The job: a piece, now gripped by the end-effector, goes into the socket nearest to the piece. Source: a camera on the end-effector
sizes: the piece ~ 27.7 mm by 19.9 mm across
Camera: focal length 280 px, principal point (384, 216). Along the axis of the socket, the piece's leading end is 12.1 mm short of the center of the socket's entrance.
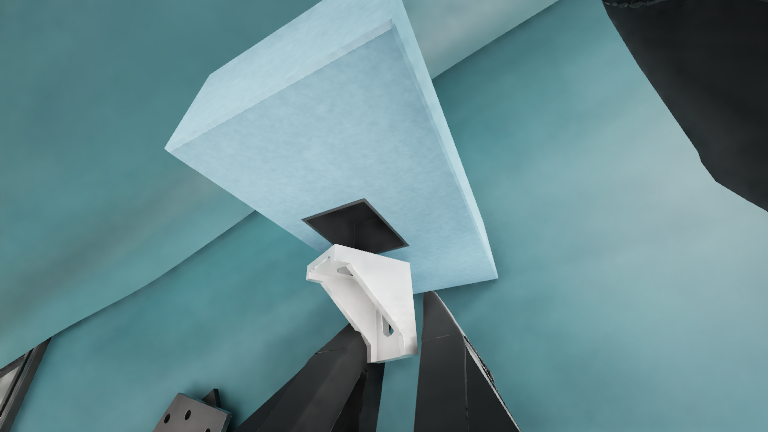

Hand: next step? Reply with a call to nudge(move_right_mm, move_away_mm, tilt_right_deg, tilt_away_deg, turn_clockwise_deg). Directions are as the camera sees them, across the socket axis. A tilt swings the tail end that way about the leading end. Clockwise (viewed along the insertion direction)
nudge(-0.3, 0.5, -2, -1, 27)

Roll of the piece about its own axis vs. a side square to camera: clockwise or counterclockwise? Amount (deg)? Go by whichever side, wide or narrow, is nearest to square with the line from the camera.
33° clockwise

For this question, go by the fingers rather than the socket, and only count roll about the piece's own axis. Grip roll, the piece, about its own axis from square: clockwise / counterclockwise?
Counterclockwise

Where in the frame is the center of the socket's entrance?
(358, 234)

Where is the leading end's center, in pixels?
(358, 264)

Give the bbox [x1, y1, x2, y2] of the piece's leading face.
[306, 242, 409, 281]

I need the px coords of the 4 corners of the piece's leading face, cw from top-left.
(306, 266), (335, 242), (409, 262), (375, 281)

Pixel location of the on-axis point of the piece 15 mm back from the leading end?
(358, 311)

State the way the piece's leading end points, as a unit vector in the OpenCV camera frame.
[-0.05, -0.84, 0.55]

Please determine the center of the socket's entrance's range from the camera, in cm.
10.0 cm

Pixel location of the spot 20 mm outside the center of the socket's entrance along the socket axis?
(357, 288)

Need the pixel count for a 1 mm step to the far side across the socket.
1.5

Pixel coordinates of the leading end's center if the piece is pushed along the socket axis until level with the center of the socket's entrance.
(359, 233)
